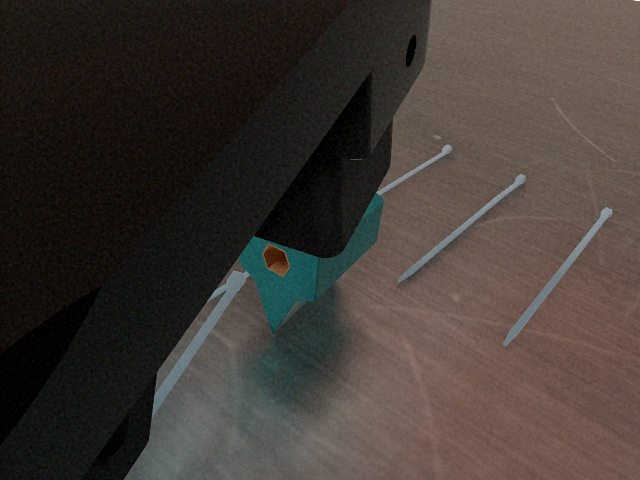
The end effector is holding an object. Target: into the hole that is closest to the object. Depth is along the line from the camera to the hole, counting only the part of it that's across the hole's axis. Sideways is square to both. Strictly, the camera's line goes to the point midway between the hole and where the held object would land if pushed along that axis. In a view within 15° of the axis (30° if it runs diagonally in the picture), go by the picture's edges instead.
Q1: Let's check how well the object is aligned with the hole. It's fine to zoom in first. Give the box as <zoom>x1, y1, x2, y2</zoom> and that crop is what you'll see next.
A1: <zoom>140, 170, 360, 390</zoom>
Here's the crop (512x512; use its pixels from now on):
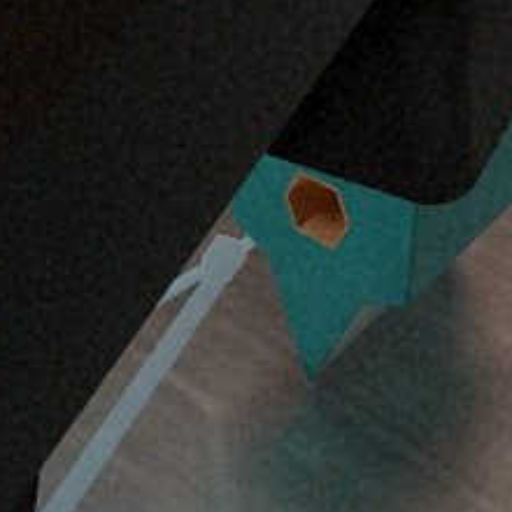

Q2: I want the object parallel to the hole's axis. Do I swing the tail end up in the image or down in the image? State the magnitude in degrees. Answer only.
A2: 16° up

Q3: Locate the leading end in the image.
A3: (235, 240)

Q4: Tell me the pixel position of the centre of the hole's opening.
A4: (316, 210)

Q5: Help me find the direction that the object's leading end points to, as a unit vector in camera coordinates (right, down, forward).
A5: [0.42, -0.70, 0.57]

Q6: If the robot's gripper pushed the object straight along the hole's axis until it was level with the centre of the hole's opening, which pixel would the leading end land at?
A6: (305, 186)

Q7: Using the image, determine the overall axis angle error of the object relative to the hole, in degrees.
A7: 18
